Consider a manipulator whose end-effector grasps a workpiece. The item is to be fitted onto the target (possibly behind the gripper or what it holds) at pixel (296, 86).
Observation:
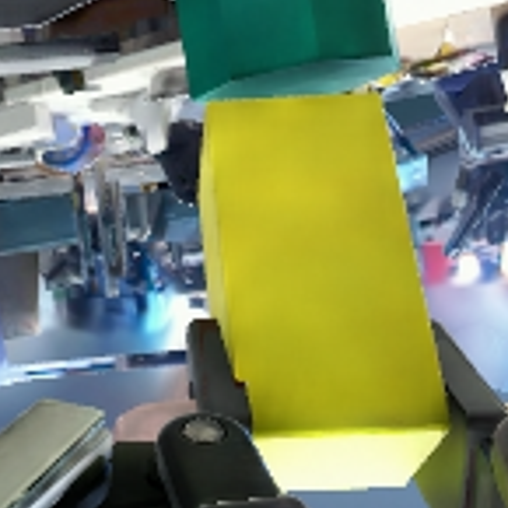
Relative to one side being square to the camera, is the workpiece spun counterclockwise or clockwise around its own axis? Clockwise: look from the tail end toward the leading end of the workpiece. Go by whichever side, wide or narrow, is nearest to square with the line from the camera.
Clockwise
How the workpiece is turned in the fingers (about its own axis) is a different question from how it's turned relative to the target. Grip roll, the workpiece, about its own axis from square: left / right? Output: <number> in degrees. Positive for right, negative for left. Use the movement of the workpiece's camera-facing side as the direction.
0
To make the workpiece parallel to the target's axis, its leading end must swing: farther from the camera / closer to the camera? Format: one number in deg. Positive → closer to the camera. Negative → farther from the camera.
27
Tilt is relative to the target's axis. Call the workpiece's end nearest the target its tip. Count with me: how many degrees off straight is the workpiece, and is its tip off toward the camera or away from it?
27 degrees, away from the camera.
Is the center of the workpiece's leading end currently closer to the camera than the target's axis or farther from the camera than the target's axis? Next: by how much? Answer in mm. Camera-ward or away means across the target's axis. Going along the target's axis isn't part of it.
Can't tell exactly from this view: somewhere between 19.0 mm closer and 3.0 mm closer. A closer look or another angle would help.
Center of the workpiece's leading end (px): (282, 145)
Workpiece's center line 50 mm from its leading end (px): (321, 404)
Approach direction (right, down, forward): [-0.14, -0.99, 0.04]
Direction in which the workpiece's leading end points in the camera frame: [-0.03, -0.88, 0.48]
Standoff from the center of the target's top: 11.2 mm
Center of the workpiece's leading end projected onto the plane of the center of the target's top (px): (273, 85)
